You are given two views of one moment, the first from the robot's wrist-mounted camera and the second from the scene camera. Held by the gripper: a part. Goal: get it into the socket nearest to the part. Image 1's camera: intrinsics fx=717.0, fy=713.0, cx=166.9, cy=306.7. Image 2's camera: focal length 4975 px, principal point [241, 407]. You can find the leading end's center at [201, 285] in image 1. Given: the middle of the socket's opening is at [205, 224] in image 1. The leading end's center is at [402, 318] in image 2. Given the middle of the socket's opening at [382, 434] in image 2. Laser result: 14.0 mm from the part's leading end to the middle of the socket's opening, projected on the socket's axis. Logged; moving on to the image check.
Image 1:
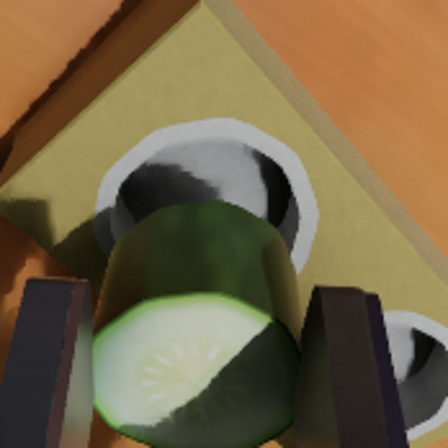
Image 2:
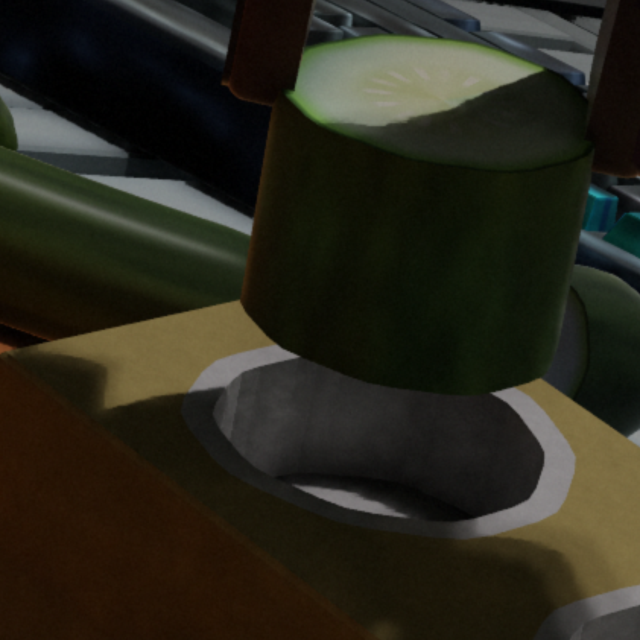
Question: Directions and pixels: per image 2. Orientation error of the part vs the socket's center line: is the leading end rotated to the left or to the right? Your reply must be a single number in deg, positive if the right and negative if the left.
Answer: 1.0
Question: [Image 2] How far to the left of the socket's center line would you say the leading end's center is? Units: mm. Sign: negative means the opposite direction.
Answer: 0.3
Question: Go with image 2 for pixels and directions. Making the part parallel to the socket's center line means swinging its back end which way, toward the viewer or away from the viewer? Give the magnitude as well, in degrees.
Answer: 1.0 degrees toward
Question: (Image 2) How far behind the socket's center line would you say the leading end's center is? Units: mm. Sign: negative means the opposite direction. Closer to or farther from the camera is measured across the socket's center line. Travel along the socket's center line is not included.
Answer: -2.7
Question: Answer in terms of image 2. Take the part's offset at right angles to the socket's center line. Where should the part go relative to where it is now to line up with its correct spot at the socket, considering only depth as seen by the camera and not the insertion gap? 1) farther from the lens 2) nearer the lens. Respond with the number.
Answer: 1
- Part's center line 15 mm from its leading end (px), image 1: [196, 345]
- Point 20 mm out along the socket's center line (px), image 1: [203, 294]
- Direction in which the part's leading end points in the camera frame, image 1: [0.08, -0.61, 0.79]
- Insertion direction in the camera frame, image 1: [0.06, -0.62, 0.78]
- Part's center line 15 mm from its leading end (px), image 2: [428, 176]
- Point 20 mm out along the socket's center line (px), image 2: [419, 251]
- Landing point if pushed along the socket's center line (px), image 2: [376, 446]
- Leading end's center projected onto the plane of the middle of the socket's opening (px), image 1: [203, 237]
